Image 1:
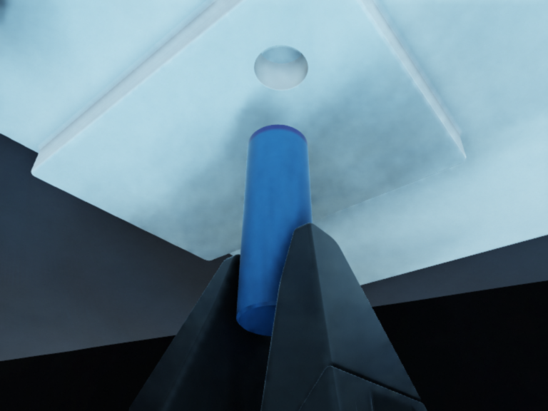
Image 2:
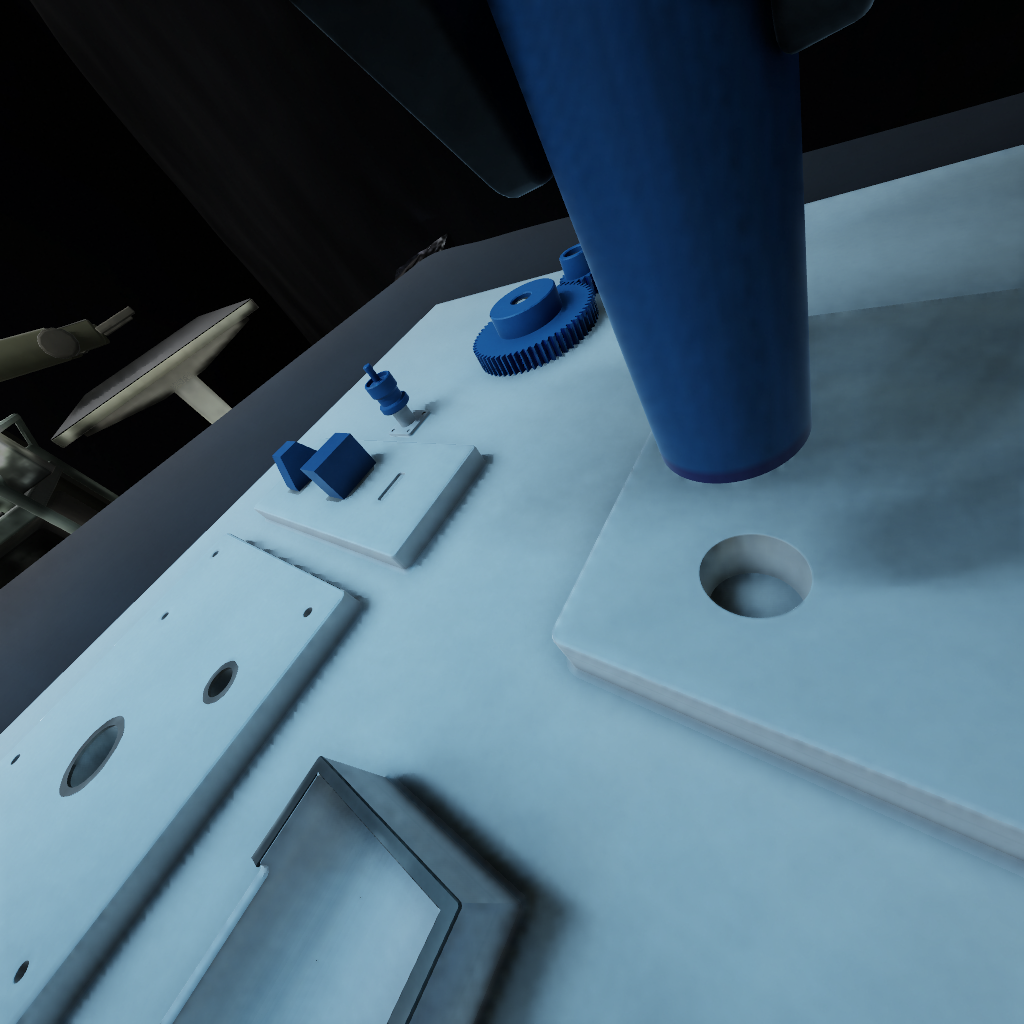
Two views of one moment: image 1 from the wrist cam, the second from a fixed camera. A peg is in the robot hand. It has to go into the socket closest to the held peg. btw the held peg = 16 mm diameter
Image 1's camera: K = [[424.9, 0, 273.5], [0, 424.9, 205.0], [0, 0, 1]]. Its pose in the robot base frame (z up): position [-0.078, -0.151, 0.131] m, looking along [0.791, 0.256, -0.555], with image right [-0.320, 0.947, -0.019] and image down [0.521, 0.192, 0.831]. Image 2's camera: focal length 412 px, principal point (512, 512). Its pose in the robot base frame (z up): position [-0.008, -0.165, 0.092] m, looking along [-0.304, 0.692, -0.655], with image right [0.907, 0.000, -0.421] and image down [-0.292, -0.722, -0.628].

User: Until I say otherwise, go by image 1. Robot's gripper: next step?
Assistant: Tilt the peg's rear end 5° away from the viewer, pivoting on its leading end. Shift the peg 0.6 mm to the right and 2.0 mm away from the viewer. Then guide it straight in.

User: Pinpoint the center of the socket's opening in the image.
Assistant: (281, 69)

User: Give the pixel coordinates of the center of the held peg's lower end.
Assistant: (277, 146)

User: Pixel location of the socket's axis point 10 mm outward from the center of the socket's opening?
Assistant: (280, 90)

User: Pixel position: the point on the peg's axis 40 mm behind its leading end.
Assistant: (277, 280)

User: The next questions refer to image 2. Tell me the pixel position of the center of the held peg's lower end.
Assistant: (729, 434)

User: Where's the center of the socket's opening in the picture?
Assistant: (752, 572)

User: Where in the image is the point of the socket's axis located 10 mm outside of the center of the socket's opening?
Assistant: (749, 539)

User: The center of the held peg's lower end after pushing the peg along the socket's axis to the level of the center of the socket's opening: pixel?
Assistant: (744, 580)

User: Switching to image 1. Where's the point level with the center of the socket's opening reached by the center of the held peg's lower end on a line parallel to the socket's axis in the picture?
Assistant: (279, 64)
